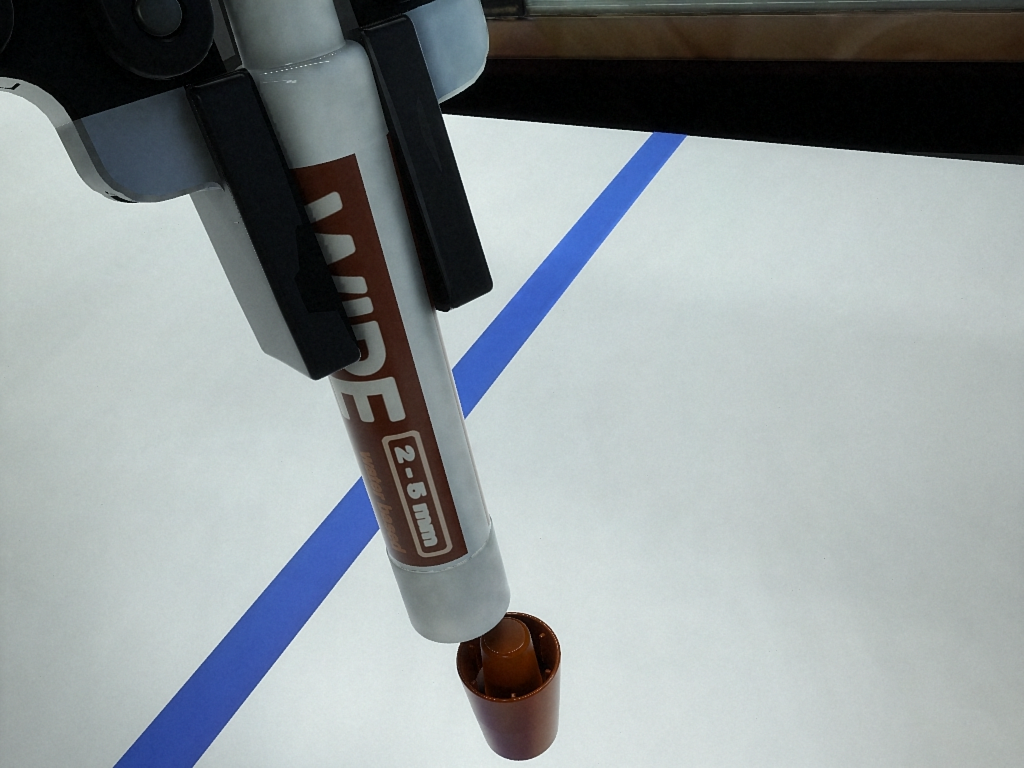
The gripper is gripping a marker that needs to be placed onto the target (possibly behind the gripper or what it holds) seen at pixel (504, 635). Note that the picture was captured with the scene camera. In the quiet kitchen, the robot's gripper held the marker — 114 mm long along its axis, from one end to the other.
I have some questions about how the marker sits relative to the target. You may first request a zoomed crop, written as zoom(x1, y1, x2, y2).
zoom(290, 480, 550, 740)
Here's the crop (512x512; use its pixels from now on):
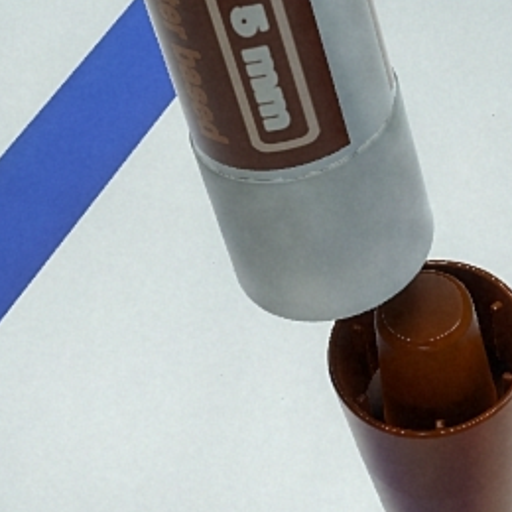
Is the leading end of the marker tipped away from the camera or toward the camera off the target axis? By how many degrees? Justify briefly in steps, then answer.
Leading end at (335, 244)
20 mm back along its center line: (282, 70)
If it were straight, that would be at (300, 88)
The difference has a component of 23.4 px away from the camera
At about 8.9 px/mm, that's 23.4 / 8.9 = 2.6 mm
Its upper end leans asin(2.6 / 20) = 7° that way, so its leading end points toward the camera
=> 7° toward
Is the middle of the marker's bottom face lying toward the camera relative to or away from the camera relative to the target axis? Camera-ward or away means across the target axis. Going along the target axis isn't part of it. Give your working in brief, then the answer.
Leading end at (335, 244), target at (422, 306)
Gap along the axis ≈ 5.9 mm
Pushed straight on, it lands at (344, 286)
Its miss has a component of 37.2 px away from the camera
Scale that way ≈ 9.28 px/mm
Offset = 37.2 / 9.28 = 4.0 mm
=> away
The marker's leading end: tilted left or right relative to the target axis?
right
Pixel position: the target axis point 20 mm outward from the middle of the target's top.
(395, 156)
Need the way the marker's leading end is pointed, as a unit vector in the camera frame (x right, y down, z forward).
[0.19, 0.84, 0.51]
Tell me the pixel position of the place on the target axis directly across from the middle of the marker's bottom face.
(415, 264)
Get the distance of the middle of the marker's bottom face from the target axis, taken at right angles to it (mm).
7.6
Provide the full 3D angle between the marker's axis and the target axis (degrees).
8
